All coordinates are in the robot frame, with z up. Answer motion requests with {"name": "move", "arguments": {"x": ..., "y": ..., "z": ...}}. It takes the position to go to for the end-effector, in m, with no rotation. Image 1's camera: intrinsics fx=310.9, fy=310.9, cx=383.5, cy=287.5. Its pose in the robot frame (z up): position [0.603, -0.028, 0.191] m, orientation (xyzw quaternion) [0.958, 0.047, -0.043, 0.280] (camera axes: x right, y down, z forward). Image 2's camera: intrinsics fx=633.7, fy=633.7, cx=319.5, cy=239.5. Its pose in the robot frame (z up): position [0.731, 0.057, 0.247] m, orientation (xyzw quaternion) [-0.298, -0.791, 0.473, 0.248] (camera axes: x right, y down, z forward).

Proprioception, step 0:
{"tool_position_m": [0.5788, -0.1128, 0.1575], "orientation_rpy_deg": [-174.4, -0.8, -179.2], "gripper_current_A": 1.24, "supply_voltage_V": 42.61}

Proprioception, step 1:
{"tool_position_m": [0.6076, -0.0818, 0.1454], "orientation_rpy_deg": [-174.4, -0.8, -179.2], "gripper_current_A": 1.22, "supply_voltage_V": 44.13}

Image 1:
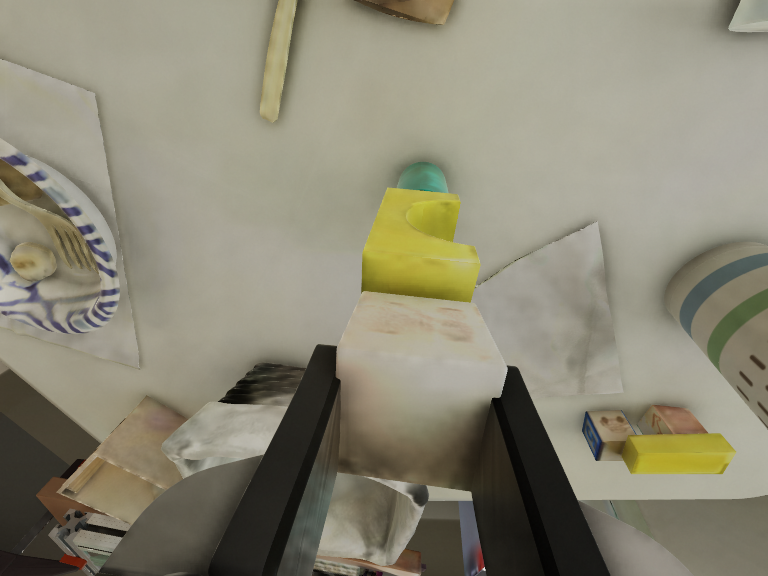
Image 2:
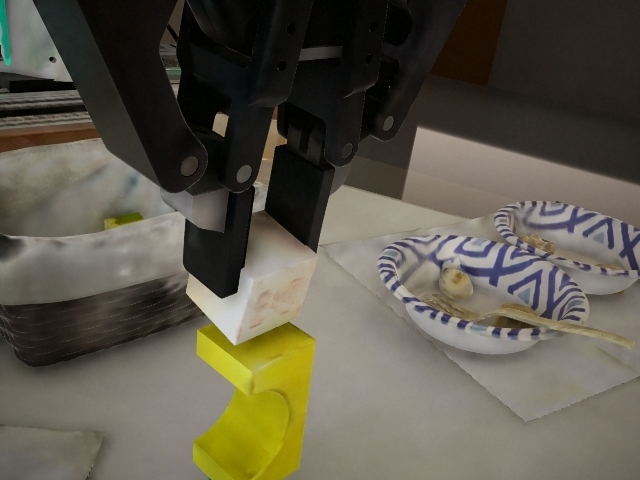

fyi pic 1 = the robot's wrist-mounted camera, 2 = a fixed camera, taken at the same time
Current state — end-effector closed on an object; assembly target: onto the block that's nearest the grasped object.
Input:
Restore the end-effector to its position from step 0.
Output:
{"name": "move", "arguments": {"x": 0.5788, "y": -0.1128, "z": 0.1575}}
